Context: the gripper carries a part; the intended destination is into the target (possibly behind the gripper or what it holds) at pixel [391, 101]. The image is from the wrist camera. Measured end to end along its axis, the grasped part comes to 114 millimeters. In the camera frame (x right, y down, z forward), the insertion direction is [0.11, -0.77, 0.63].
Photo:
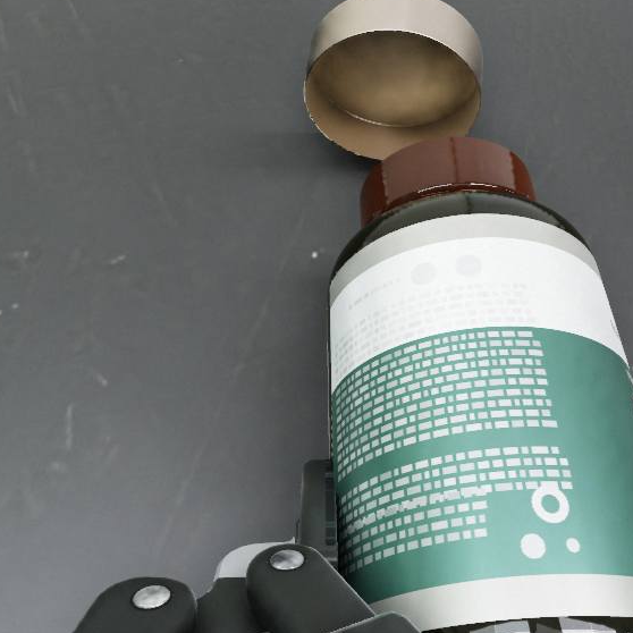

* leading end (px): (444, 198)
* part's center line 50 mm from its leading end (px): (471, 368)
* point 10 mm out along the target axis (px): (389, 125)
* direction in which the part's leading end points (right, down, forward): [-0.03, -0.75, 0.66]
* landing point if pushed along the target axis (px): (447, 105)
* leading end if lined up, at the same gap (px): (382, 193)

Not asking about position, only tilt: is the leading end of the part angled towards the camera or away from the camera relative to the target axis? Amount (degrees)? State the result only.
away, 2°

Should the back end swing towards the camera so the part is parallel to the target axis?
no

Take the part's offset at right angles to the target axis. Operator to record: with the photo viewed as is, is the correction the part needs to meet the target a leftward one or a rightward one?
Leftward

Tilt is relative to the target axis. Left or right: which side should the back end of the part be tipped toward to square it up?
Left

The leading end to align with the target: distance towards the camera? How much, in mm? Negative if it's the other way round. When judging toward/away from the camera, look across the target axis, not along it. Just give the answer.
0.6
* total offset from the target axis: 16.7 mm
